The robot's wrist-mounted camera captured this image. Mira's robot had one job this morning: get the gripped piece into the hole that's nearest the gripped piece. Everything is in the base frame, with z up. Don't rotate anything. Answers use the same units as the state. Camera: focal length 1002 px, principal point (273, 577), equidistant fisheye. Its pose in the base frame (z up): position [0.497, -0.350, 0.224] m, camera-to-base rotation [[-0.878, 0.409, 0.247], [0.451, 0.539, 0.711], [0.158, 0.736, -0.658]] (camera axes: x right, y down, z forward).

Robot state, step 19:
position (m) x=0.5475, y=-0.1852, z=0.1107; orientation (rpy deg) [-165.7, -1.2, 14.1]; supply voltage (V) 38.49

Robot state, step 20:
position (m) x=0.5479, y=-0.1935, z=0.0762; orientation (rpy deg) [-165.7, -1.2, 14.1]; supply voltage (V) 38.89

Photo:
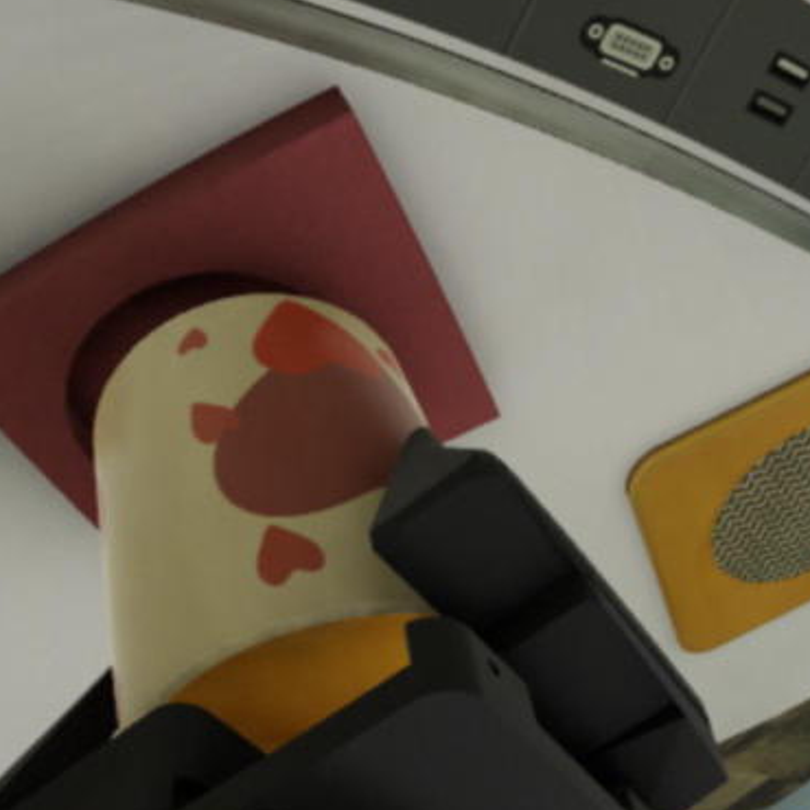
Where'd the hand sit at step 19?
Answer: x=0.5475, y=-0.1852, z=0.1107
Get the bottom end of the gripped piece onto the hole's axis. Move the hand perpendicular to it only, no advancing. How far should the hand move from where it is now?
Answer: x=0.0123, y=0.0064, z=0.0000
